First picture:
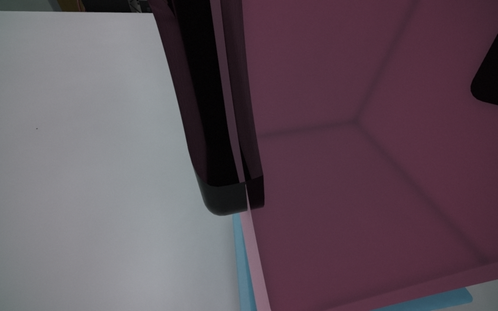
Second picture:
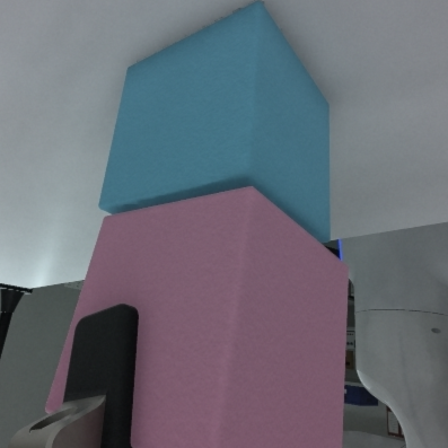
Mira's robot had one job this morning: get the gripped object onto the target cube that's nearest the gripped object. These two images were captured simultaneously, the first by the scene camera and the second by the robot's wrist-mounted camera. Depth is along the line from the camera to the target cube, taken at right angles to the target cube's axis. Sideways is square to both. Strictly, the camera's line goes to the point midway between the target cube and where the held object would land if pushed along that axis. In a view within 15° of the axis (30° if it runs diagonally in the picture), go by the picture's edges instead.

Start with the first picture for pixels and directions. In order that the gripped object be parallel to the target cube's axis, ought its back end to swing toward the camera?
No

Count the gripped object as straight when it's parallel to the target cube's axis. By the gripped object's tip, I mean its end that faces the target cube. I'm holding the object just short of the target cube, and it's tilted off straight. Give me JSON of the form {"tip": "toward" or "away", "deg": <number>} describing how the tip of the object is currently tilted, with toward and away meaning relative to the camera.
{"tip": "away", "deg": 5}

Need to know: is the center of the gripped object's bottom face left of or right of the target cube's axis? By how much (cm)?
Left, 0.4 cm

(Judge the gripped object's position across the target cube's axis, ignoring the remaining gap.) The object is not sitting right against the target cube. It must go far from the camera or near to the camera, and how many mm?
Near to the camera, by 3 mm.

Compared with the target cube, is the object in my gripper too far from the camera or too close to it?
It's too far from the camera.

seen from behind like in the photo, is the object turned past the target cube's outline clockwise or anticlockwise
anticlockwise

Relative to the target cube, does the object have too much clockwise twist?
No.
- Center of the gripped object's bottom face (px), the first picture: (324, 187)
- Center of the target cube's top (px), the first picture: (326, 208)
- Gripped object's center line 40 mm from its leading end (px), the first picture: (384, 72)
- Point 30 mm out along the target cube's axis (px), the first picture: (371, 145)
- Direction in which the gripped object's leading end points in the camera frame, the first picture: [0.02, 0.67, 0.75]
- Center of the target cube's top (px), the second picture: (217, 226)
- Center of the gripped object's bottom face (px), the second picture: (226, 240)
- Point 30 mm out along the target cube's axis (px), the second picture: (208, 313)
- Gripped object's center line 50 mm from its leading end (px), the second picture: (199, 400)
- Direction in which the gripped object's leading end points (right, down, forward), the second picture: [0.18, -0.90, 0.39]
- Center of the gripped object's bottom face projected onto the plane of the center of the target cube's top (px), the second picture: (228, 224)
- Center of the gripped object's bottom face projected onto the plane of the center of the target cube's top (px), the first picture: (319, 196)
